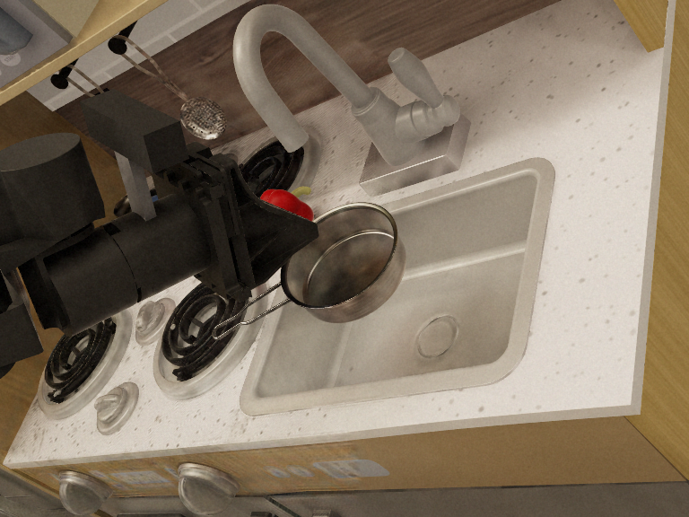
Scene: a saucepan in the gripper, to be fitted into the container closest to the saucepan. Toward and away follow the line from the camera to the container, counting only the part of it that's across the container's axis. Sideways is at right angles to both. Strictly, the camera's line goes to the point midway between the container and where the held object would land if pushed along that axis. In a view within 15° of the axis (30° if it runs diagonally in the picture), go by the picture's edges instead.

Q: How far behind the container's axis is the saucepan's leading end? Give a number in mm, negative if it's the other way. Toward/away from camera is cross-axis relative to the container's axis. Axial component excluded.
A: 17
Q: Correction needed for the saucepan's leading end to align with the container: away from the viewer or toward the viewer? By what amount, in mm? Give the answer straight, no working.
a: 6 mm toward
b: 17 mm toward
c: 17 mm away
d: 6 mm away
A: b
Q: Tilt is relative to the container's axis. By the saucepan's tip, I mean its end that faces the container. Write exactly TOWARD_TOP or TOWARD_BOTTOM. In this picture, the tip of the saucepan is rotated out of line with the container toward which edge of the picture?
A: TOWARD_BOTTOM
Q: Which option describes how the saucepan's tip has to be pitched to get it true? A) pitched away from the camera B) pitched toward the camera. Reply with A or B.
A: B
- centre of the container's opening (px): (386, 288)
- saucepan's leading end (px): (355, 276)
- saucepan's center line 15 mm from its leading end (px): (346, 265)
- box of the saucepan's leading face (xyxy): [306, 231, 407, 324]
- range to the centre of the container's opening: 66.9 cm
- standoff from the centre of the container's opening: 17 mm
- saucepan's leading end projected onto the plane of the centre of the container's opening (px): (369, 288)
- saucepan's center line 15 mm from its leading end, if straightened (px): (342, 265)
